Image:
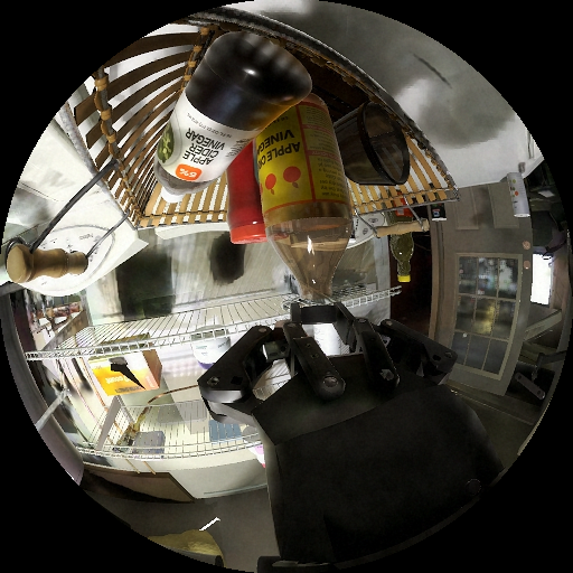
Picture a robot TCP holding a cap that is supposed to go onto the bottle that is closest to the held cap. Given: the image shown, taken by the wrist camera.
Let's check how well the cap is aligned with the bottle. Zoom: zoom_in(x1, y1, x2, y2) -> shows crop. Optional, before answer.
zoom_in(270, 240, 390, 360)
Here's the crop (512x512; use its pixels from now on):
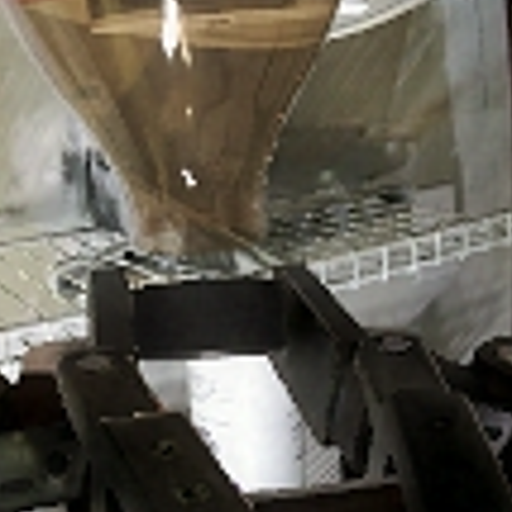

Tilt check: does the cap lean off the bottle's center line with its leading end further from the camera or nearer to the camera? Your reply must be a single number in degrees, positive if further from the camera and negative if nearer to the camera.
20

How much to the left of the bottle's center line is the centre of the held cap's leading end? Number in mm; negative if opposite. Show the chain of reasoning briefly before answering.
Leading end at (205, 285), bottle at (198, 239)
Gap along the axis ≈ 8.4 mm
Pushed straight on, it lands at (203, 242)
Its miss has a component of 3.9 px to the right
Scale that way ≈ 5.27 px/mm
Offset = 3.9 / 5.27 = 0.7 mm
Answer: -0.7

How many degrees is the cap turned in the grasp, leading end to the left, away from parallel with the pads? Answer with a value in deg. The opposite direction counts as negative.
1

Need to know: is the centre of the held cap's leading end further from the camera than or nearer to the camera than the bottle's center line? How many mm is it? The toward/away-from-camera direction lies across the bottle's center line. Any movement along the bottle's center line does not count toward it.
Unclear from this view: somewhere between 11.0 mm nearer and 7.0 mm further. I'd look again from closer, or from another side.

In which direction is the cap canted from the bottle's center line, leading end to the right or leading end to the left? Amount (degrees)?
0 degrees
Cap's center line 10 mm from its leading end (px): (208, 337)
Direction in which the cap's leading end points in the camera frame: [-0.04, -0.98, 0.20]
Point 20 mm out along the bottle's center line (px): (205, 337)
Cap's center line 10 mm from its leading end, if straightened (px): (208, 334)
